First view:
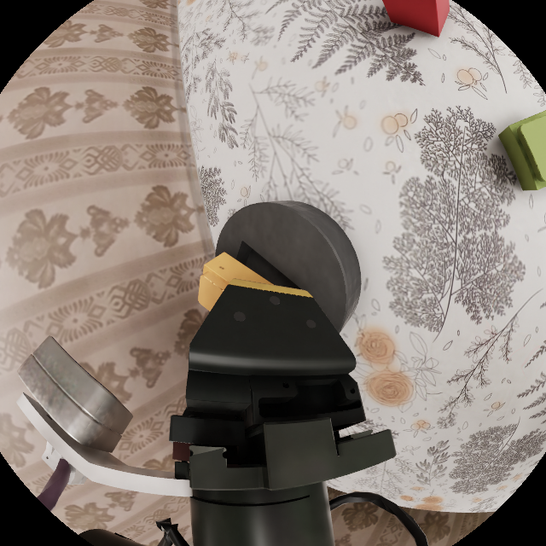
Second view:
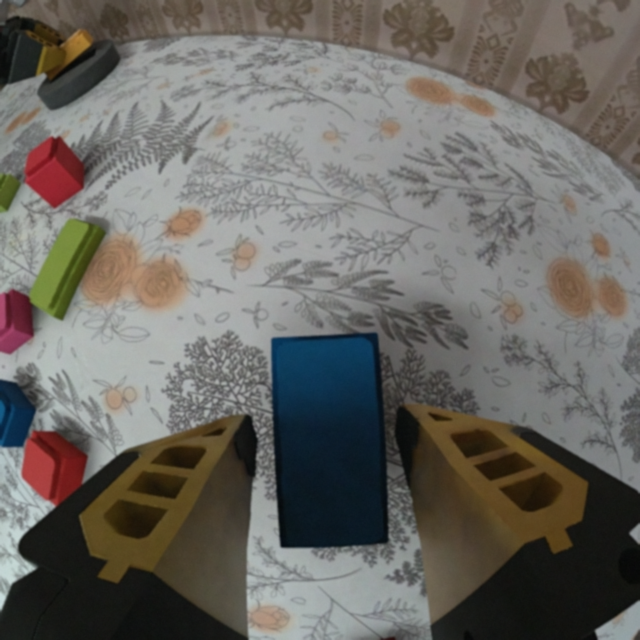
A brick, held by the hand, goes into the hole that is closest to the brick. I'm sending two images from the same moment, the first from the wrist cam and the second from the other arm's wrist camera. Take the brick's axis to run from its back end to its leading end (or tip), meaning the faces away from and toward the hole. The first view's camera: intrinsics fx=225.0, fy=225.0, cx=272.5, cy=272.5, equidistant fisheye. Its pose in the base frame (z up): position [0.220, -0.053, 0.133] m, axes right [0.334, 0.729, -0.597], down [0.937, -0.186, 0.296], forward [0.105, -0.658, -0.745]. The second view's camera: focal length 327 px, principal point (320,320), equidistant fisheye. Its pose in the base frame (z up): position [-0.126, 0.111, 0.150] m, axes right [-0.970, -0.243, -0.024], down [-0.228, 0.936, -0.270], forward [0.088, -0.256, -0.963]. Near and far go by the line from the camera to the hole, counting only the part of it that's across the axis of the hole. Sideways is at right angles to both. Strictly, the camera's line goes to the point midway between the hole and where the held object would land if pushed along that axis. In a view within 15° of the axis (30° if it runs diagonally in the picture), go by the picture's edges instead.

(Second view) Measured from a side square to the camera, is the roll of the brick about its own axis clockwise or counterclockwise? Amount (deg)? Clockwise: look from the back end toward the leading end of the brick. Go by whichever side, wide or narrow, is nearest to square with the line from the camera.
Clockwise, 16 degrees
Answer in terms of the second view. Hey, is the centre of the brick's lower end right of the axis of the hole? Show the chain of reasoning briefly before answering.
Leading end at (71,58), hole at (73,65)
Gap along the axis ≈ 7.3 mm
Pushed straight in, it lands at (74,63)
Its miss has a component of 2.2 px right
Scale that way ≈ 0.84 px/mm
Offset = 2.2 / 0.84 = 2.6 mm
Answer: Yes
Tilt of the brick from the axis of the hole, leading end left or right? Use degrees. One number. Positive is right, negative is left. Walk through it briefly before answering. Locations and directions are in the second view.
Leading end at (71,58)
10 mm back along its center line: (67,53)
If it were straight, that would be at (68,53)
The difference has a component of 1.3 px left
At about 0.86 px/mm, that's 1.3 / 0.86 = 1.5 mm
Its back end leans asin(1.5 / 10) = 9° that way, so its leading end points right
Answer: 9
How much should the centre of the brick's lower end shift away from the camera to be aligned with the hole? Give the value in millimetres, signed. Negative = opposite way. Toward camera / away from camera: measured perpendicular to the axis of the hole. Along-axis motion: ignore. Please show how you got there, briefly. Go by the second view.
The second view: leading end at (71,58), hole at (73,65)
The first view: leading end at (257,294), hole at (267,287)
Let g be the gap along the axis, d the offset away from the second view's camera, and s the offset to the right in the second view
s ≈ 2.6 mm
In the second view it looks 8.2 mm out along the axis: 0.96 g + 0.26 d = 8.2
In the first view it looks 0.9 mm across the axis (down is positive): 0.66 d - 0.75 s = 0.9
Solving: g = 7.4 mm, d = 4.3 mm
Answer: -4.3
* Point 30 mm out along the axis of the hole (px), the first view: (235,304)
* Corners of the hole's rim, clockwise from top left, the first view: (242,240), (316,302), (293,333), (230,275)
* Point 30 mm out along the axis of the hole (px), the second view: (62,47)
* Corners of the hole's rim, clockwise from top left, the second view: (53,74), (96,47), (95,55), (49,84)
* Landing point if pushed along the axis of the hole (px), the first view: (264,290)
